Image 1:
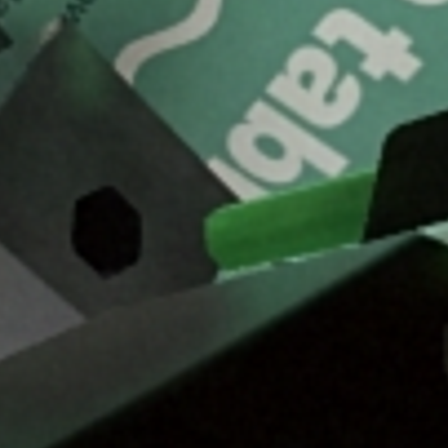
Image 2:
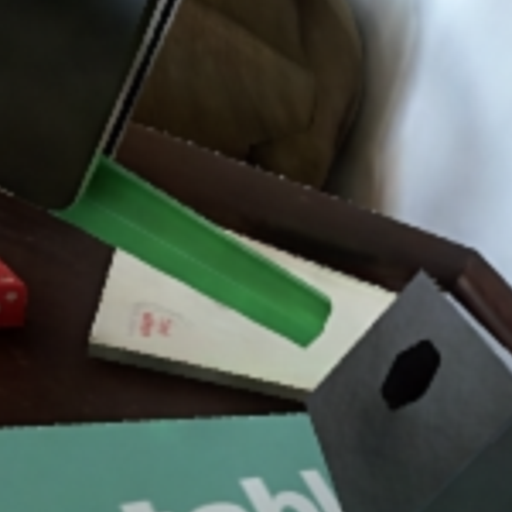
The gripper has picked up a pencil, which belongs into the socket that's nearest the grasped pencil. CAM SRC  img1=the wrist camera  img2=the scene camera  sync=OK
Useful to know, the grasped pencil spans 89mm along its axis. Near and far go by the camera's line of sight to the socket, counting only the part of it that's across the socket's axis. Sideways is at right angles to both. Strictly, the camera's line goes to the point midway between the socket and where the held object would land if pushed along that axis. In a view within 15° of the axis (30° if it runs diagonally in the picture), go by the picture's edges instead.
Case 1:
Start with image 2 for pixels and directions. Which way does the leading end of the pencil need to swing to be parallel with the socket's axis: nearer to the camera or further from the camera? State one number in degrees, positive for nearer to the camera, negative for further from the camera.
-8
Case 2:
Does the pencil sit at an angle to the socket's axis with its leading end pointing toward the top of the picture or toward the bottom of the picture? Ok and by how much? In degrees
up, 5 deg
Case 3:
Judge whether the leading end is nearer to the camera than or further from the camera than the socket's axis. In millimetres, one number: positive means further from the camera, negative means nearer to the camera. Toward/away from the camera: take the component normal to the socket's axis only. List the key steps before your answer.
Image 2: leading end at (317, 323), socket at (409, 374)
Image 1: leading end at (224, 240), socket at (107, 231)
Let g be the gap along the axis, d the offset away from image 2's camera, and s the offset downward in image 2
s ≈ 1.8 mm
In image 2 it looks 15.5 mm out along the axis: 0.83 g + 0.56 d - 0.01 s = 15.5
In image 1 it looks 5.3 mm across the axis (down is positive): 0.62 d - 0.79 s = 5.3
Solving: g = 11.4 mm, d = 10.8 mm
Answer: 10.8
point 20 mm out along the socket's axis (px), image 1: (205, 203)
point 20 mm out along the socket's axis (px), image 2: (300, 294)
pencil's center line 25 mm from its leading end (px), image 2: (132, 214)
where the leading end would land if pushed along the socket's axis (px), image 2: (373, 361)
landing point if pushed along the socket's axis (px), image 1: (170, 253)
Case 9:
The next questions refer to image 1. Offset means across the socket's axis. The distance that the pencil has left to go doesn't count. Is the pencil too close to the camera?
No.
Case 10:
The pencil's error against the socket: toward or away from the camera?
Away
